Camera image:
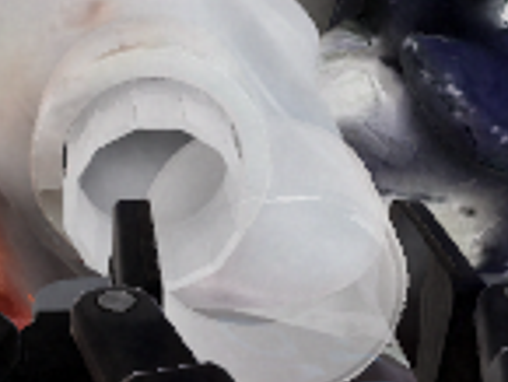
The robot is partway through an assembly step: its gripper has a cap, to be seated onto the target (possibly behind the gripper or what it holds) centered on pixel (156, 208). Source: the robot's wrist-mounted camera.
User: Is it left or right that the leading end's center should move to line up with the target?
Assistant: left
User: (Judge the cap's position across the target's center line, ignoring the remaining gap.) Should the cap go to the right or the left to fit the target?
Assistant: It should go to the left.
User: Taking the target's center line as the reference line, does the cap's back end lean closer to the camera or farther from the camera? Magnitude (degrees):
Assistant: farther, 5.8°
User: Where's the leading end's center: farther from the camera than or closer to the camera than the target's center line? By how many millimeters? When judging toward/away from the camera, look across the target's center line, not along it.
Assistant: closer, 1 mm
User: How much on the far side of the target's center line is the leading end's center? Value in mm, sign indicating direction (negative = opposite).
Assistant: -1
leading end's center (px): (260, 229)
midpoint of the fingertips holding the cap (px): (263, 239)
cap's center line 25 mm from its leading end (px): (282, 304)
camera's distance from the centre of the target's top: 19.6 cm
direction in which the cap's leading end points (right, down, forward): [-0.02, -0.45, 0.89]
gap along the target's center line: 22 mm
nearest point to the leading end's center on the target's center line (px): (161, 253)
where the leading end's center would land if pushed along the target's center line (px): (246, 185)
